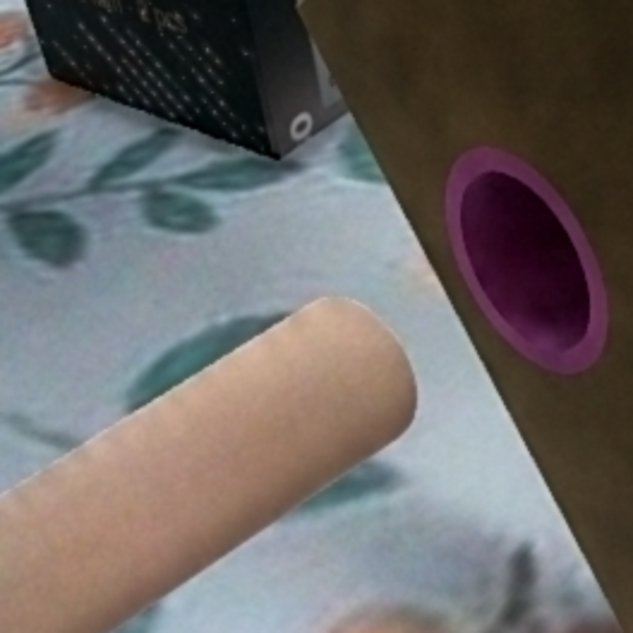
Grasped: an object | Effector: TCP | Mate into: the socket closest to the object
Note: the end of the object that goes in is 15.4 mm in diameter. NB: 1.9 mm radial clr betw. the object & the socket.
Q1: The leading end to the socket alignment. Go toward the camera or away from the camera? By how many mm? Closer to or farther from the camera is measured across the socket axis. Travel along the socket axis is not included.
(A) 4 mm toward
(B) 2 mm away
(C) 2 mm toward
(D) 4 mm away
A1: A

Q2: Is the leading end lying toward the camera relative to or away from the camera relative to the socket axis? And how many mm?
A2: away, 4 mm

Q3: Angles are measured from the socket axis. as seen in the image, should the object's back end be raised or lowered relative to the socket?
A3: it should be raised.

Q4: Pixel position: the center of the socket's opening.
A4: (523, 264)

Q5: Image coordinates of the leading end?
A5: (389, 349)

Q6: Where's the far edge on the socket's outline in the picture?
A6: (482, 288)

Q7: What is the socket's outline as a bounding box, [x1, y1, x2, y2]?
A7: [460, 172, 590, 352]

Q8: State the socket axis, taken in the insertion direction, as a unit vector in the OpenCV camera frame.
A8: [0.78, -0.52, 0.33]

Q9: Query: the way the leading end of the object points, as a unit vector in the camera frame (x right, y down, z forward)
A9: [0.76, -0.55, 0.34]

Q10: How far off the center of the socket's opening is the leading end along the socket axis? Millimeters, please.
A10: 15 mm

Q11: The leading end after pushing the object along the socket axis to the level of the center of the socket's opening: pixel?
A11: (506, 279)

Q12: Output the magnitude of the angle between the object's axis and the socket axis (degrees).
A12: 2°
